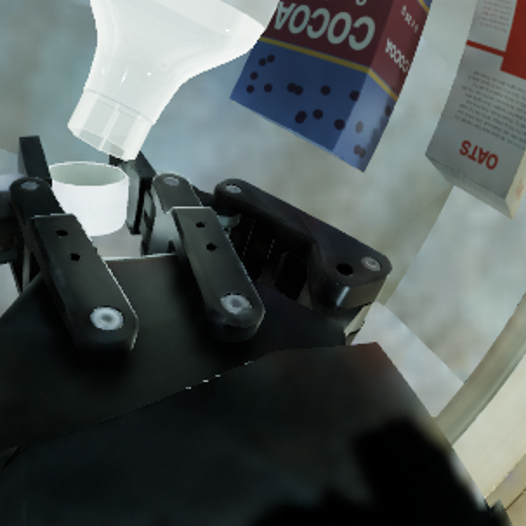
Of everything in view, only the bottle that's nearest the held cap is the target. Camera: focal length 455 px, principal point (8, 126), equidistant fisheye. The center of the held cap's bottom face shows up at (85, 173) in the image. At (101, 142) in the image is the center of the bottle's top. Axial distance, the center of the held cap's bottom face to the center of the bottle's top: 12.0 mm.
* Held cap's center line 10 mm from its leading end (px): (83, 201)
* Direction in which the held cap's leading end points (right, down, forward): [0.00, -0.98, -0.19]
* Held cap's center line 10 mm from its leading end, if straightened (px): (72, 198)
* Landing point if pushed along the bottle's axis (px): (101, 142)
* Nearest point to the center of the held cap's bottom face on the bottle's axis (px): (85, 173)
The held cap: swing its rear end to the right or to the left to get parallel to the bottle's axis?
Left
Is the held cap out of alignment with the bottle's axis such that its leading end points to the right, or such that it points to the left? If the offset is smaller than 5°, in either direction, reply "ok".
Left
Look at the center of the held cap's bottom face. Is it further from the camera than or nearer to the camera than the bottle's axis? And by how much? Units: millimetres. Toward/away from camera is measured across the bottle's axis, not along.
Unclear from this view: somewhere between 6.0 mm nearer and 8.0 mm further. I'd look again from closer, or from another side.
